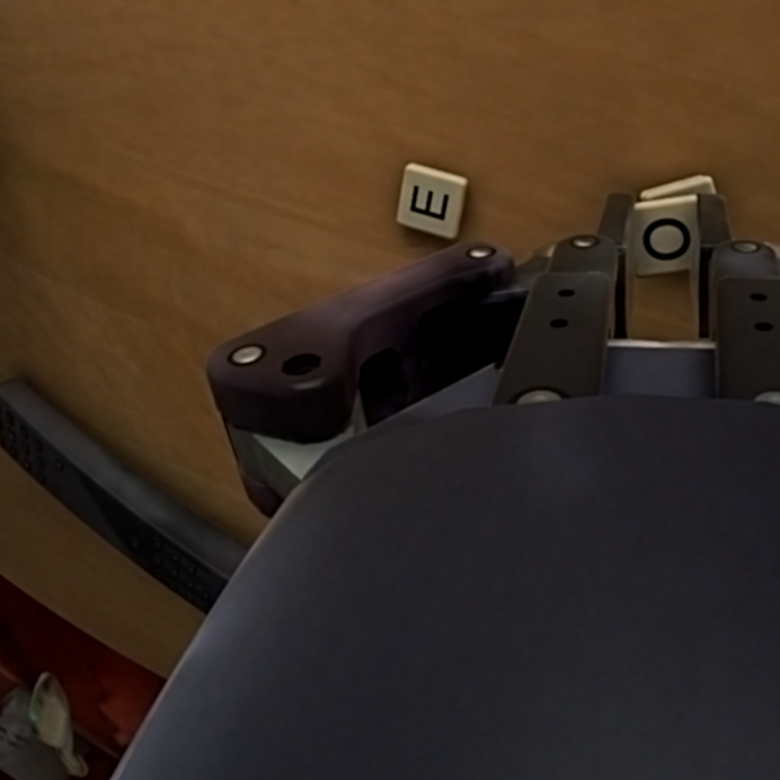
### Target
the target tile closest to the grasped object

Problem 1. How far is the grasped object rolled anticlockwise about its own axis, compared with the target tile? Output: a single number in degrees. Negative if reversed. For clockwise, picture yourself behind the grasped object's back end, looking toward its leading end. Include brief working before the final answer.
Across its leading end, its midline runs from (629, 239) to (703, 229)
Matched to the target tile, that would run from (630, 244) to (702, 224)
So it's rolled about 8° clockwise
Answer: -8
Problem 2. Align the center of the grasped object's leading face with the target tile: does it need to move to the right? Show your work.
Leading end at (666, 234), target tile at (686, 219)
Gap along the axis ≈ 12.9 mm
Pushed straight on, it lands at (667, 218)
Its miss has a component of 19.8 px to the left
Scale that way ≈ 3.71 px/mm
Offset = 19.8 / 3.71 = 5.3 mm
Answer: yes
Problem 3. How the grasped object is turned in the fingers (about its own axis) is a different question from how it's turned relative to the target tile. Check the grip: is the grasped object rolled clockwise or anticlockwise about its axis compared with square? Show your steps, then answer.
Across its leading end, its midline runs from (629, 239) to (703, 229)
Square in the fingers, that would run from (629, 234) to (703, 235)
So it's rolled about 10° anticlockwise
Answer: anticlockwise
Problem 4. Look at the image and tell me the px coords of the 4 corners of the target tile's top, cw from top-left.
(643, 196), (711, 177), (729, 242), (663, 259)
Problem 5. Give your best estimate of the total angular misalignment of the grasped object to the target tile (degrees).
4°
